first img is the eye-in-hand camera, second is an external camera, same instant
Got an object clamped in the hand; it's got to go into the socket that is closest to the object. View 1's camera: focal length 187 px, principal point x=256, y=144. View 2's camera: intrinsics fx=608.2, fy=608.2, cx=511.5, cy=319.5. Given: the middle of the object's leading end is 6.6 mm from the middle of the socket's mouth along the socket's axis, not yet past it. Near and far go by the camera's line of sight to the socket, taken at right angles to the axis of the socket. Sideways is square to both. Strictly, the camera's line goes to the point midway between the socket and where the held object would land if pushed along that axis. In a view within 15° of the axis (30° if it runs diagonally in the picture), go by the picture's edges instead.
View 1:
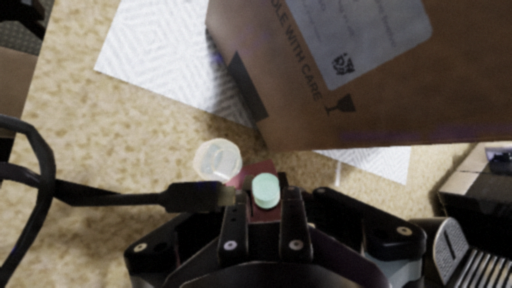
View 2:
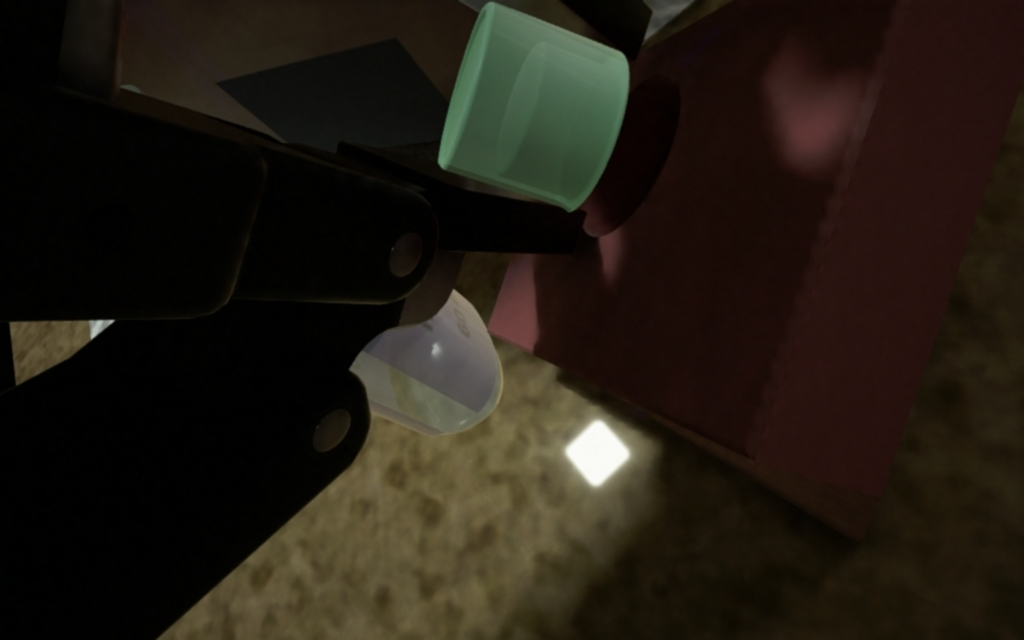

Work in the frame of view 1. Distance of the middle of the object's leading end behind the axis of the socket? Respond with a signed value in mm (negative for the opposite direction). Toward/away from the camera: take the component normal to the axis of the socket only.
-0.2
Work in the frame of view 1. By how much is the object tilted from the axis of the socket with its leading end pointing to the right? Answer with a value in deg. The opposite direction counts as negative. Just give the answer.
6
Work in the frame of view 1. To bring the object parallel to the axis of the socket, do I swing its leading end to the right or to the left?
Left
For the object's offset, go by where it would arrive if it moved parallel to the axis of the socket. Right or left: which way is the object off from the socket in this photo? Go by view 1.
It's off to the right.
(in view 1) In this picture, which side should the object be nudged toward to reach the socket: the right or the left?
It should be nudged toward the left.
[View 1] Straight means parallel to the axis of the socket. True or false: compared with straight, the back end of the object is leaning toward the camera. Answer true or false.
false
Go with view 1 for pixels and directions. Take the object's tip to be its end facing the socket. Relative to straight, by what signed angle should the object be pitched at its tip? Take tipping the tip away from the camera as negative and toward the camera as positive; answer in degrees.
-2°
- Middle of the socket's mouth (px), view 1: x=265, y=197
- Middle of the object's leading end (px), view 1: x=266, y=195
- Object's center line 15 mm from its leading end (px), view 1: x=265, y=188
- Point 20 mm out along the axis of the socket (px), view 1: x=266, y=189
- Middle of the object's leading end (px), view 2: x=590, y=135
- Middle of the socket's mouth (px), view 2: x=624, y=156
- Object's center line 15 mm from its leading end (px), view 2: x=497, y=103
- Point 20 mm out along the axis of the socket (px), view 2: x=509, y=102
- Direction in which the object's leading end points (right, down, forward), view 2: [0.93, 0.24, 0.27]
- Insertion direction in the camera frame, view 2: [0.89, 0.30, 0.34]
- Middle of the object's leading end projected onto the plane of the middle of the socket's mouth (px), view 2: x=626, y=152
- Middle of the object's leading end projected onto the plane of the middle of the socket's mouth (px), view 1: x=266, y=197
